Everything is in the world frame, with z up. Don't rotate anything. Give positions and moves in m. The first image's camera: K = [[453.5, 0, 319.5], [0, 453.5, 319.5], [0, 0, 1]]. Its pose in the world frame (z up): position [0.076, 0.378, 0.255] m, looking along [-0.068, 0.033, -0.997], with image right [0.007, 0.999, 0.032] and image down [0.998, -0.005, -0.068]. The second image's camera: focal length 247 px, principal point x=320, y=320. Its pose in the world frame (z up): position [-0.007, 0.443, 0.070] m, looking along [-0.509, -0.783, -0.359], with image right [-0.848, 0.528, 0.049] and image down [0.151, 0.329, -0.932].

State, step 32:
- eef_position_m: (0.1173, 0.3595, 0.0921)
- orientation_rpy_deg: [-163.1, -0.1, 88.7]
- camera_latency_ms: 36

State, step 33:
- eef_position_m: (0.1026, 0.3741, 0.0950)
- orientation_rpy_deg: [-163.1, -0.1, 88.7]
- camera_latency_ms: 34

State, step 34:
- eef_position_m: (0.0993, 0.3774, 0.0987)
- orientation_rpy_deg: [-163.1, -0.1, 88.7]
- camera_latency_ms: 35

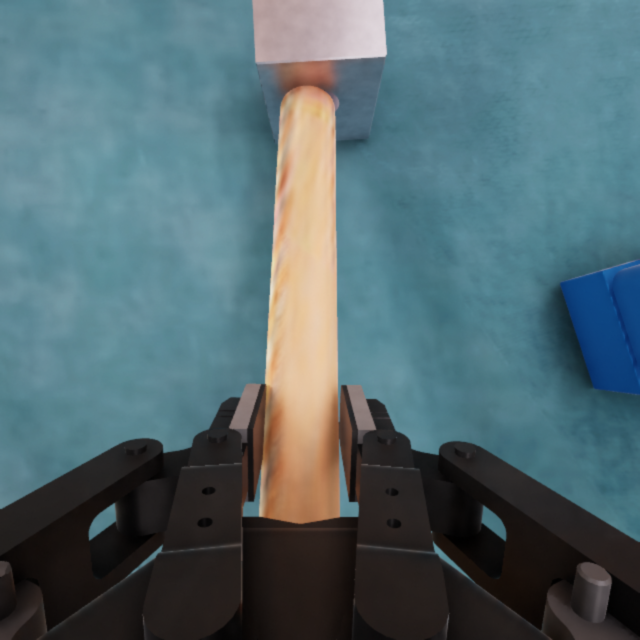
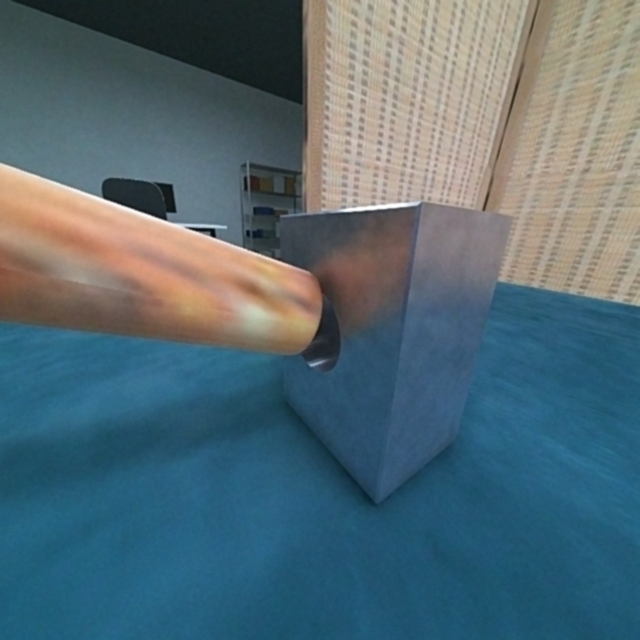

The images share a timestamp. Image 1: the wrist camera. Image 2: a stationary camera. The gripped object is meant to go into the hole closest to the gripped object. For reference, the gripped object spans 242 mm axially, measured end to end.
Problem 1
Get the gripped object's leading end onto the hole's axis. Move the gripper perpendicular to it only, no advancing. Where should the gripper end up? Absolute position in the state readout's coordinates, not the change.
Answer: (0.0992, 0.3793, 0.0930)
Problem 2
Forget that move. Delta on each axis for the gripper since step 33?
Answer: (-0.0033, 0.0033, 0.0037)
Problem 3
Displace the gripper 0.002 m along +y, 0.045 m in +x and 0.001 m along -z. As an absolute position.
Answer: (0.1443, 0.3794, 0.0977)
